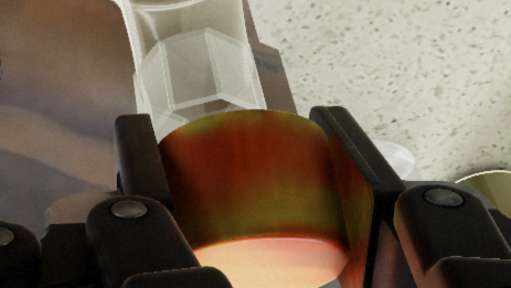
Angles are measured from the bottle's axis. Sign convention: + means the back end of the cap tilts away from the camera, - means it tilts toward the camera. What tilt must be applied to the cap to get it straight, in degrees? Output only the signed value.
-16
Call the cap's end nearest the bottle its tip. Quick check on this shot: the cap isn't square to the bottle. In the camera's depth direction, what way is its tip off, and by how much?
Toward the camera, 16°
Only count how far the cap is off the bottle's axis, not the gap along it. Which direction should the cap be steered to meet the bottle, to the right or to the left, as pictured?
It should be steered to the left.
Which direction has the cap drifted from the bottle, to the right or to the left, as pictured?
It has drifted to the right.
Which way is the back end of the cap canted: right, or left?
It's canted left.
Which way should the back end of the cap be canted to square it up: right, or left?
It should be canted right.
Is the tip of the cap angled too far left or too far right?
Too far right
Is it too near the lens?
Yes
